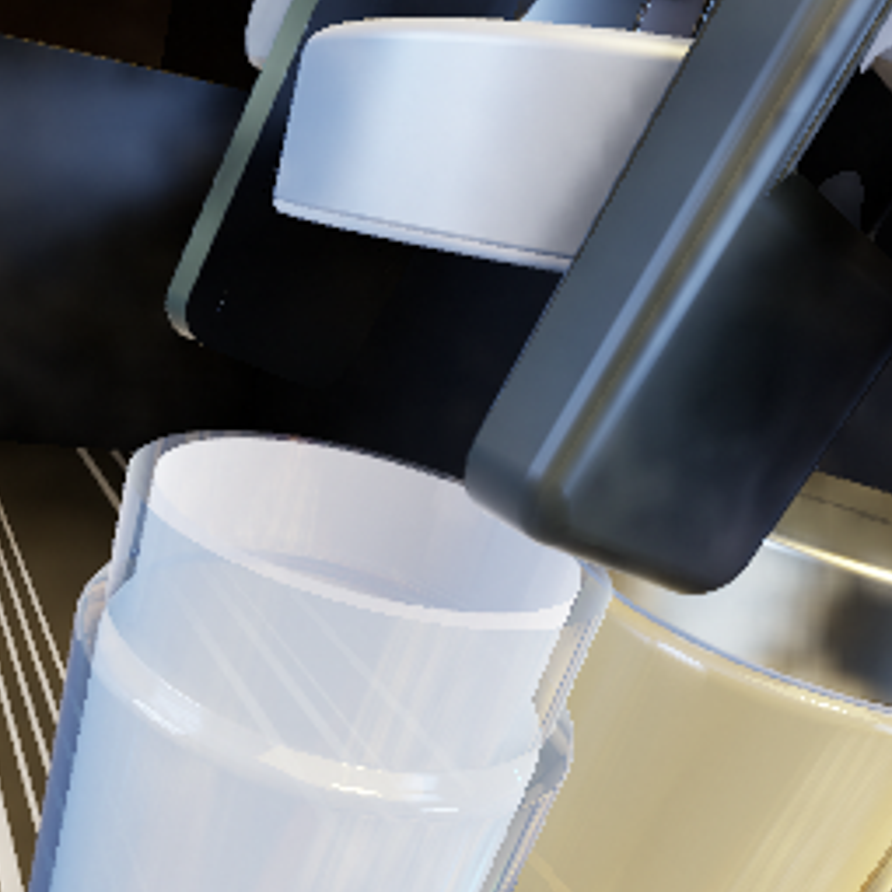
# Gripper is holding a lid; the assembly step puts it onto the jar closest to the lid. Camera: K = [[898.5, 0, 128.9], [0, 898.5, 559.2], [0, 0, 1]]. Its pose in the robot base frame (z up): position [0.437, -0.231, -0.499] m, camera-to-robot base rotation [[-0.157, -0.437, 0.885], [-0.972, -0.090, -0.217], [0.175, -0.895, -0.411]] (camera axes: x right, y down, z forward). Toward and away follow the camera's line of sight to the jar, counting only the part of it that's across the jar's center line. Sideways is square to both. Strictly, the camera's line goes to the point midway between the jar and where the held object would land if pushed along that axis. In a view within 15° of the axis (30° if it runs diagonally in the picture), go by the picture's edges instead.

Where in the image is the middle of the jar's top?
(324, 628)

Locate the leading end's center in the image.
(534, 252)

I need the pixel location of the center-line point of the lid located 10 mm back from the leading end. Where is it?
(578, 120)

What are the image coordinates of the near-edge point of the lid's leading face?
(544, 269)

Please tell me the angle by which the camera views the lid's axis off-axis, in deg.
88°

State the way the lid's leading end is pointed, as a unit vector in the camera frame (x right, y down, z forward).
[-0.15, 0.90, 0.42]

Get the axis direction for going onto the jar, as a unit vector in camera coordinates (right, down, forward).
[-0.17, 0.89, 0.41]

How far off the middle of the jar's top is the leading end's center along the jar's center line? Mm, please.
32.8 mm

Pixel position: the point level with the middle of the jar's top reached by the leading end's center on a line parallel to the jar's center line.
(414, 598)

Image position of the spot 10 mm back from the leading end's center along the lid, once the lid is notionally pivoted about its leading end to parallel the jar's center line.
(580, 120)

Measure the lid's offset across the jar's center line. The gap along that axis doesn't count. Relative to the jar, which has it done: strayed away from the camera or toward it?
away

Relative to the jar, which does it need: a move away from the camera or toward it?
toward

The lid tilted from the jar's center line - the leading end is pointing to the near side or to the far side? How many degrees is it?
Far side, 1°

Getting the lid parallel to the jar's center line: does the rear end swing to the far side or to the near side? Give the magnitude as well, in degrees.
Far side, 1°

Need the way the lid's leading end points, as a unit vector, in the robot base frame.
[0.00, -0.03, -1.00]

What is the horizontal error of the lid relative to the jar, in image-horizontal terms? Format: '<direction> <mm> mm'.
right 6.8 mm

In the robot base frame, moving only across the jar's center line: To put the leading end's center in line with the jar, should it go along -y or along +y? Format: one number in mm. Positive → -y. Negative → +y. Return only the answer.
-12.4

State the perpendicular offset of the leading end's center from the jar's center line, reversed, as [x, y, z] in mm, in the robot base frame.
[-7.7, 12.4, 0.0]

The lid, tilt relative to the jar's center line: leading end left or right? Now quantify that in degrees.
Right, 1°
